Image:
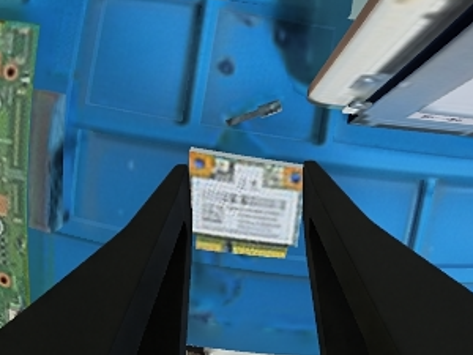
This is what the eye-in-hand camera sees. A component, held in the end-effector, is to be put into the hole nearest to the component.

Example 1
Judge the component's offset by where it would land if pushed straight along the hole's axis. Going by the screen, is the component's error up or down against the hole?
The error is up on the screen.

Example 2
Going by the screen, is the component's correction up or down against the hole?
The correction is down on the screen.

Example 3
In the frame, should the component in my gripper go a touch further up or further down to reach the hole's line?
down

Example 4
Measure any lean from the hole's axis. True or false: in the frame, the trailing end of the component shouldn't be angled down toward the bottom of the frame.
True
